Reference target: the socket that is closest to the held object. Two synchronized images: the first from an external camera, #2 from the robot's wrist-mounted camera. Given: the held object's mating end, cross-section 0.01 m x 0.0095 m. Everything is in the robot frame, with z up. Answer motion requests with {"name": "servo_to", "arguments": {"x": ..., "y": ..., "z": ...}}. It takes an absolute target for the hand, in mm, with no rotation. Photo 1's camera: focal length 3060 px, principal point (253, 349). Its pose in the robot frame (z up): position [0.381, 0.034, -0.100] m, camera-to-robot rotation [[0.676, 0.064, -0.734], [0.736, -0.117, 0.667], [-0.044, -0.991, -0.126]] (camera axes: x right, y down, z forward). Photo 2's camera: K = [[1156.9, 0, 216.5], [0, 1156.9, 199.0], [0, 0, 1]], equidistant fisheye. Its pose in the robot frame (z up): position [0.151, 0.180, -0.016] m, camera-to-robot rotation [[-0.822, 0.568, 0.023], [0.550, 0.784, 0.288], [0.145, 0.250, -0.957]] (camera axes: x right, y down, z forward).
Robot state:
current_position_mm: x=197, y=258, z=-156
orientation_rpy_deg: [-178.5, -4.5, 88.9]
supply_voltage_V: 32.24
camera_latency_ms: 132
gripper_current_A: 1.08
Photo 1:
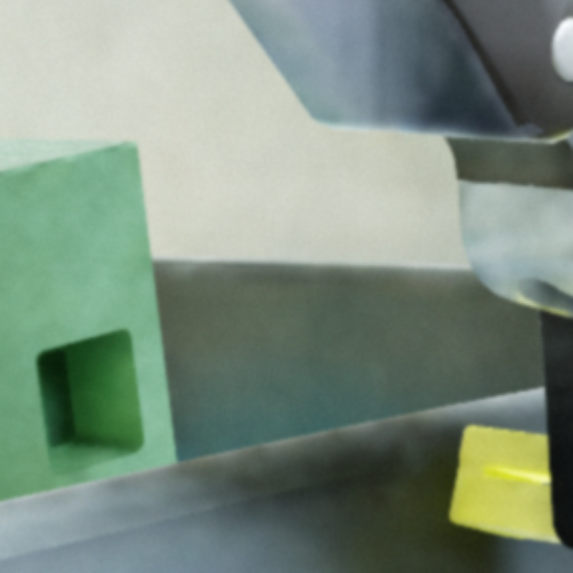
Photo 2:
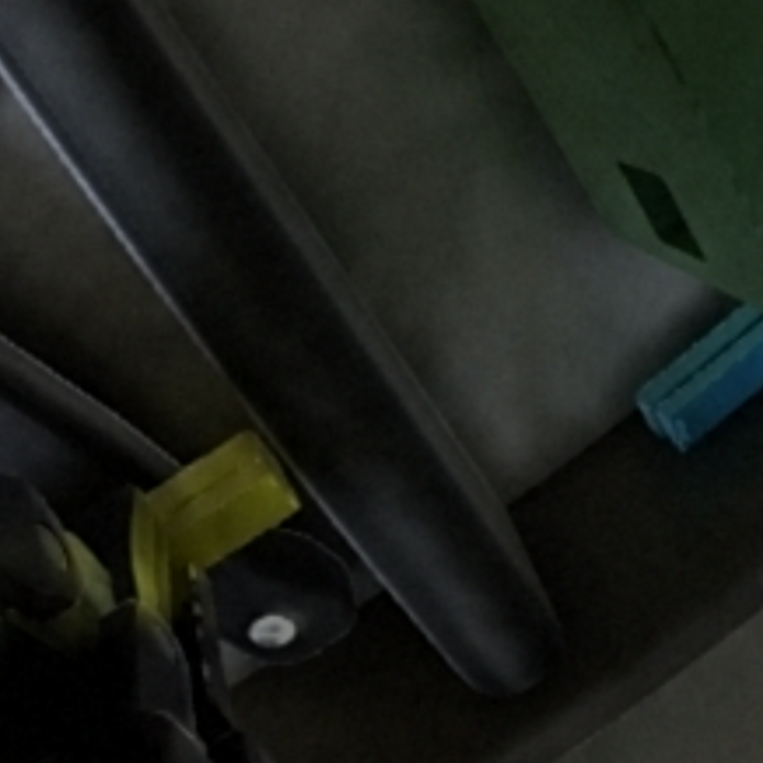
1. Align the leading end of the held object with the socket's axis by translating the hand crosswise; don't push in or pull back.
{"name": "servo_to", "arguments": {"x": 197, "y": 258, "z": -153}}
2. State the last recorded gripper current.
1.08 A
